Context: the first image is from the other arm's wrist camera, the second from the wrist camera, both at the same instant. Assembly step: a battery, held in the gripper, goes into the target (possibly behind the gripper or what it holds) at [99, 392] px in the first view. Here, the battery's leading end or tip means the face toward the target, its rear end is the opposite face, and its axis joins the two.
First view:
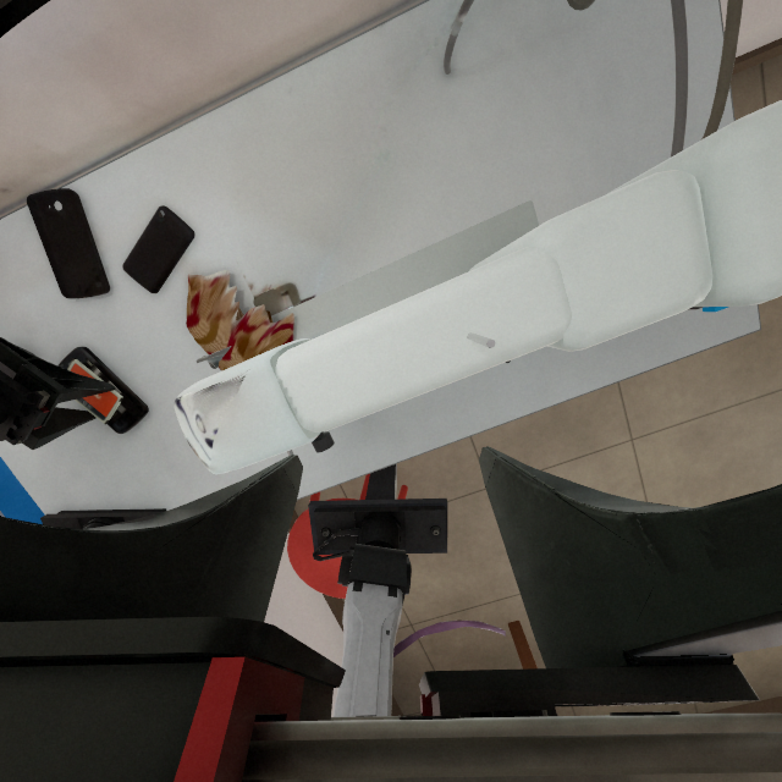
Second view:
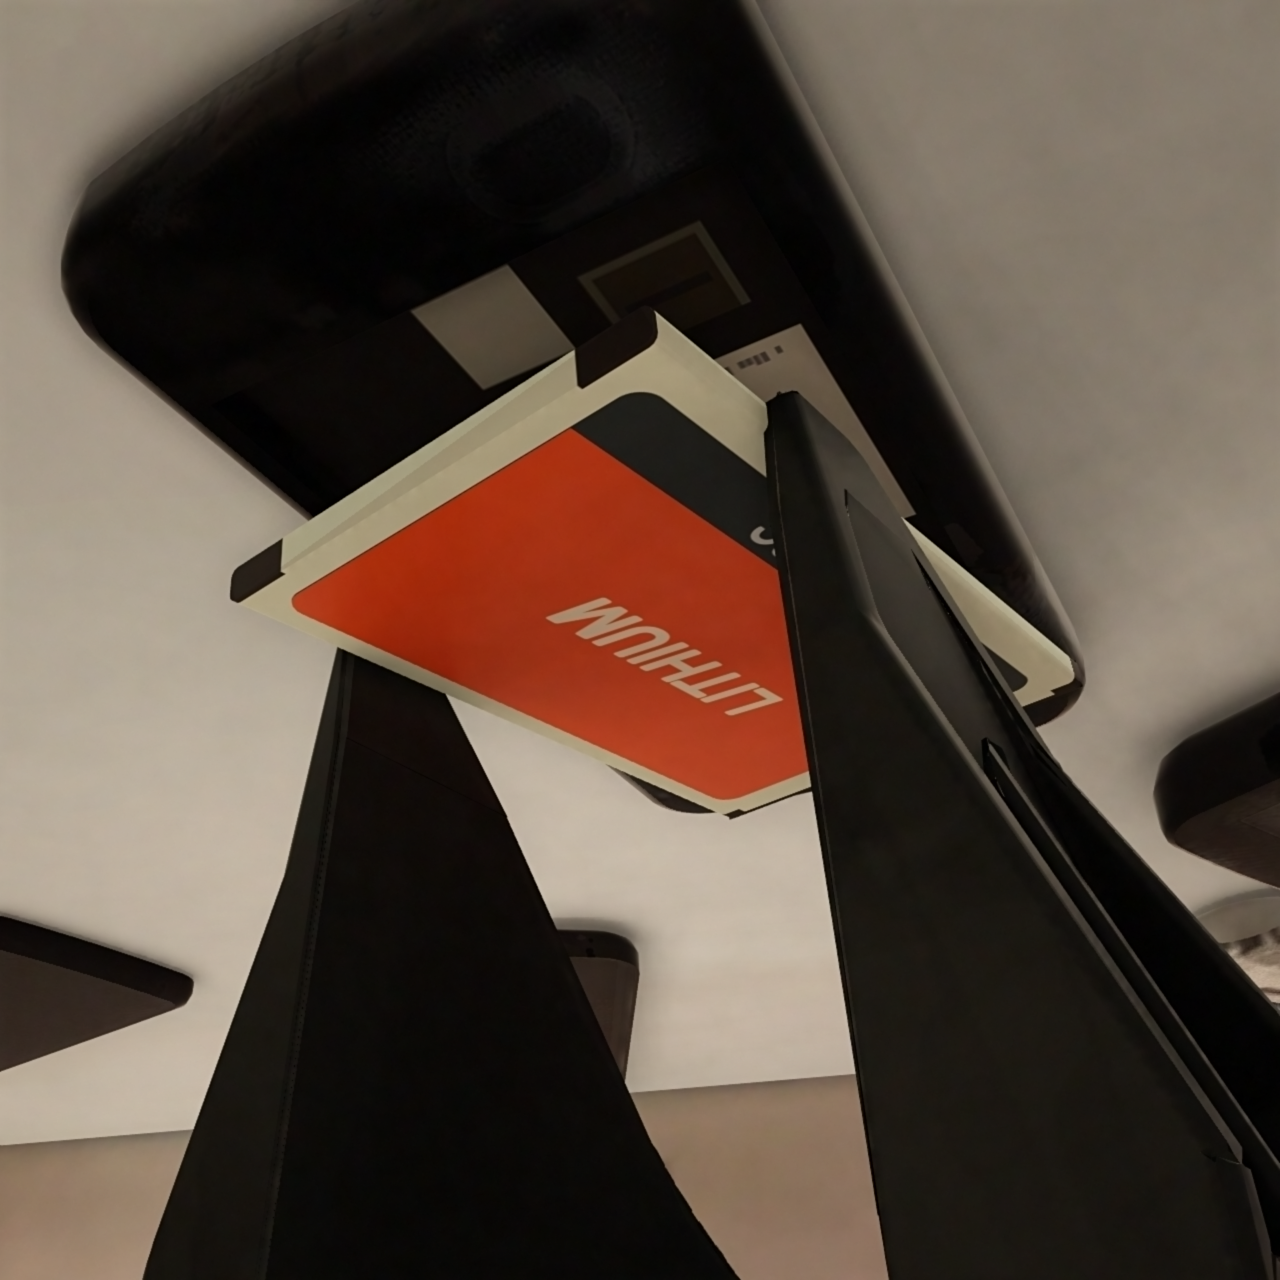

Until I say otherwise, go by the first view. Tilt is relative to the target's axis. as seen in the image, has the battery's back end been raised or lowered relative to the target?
it's been raised.

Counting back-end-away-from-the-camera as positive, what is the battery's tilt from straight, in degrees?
3 degrees

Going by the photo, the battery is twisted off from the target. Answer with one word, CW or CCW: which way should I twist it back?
CW

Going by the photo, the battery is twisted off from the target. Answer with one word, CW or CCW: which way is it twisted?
CCW

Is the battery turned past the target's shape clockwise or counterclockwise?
counterclockwise

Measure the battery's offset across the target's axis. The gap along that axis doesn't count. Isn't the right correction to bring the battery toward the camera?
Yes

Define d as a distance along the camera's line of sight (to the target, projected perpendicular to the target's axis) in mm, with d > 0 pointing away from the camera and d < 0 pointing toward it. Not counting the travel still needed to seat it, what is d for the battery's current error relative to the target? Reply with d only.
3

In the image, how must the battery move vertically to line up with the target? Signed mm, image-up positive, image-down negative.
-5 mm

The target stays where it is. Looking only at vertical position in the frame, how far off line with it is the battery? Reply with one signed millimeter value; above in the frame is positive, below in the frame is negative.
+5 mm
